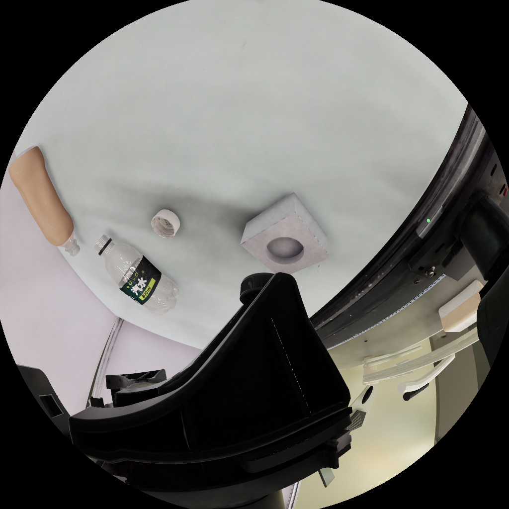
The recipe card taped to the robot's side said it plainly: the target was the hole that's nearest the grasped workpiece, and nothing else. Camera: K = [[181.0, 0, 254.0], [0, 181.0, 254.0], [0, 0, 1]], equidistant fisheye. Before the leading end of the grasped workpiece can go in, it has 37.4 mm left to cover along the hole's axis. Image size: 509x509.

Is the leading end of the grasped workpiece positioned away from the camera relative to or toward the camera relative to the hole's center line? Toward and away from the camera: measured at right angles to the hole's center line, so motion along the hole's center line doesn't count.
Toward

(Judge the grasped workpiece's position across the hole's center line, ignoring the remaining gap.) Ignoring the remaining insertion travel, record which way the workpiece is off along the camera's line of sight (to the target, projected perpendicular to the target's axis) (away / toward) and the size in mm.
Toward, 6.8 mm

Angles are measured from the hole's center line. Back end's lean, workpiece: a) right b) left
a

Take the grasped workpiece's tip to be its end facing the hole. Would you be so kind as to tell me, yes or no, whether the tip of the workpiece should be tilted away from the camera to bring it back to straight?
Yes
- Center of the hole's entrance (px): [284, 251]
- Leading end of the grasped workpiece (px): [263, 282]
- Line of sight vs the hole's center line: 46 deg
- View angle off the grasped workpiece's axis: 62 deg
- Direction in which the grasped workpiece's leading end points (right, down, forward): [0.01, -0.79, 0.61]
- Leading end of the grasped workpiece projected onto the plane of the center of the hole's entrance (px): [268, 244]
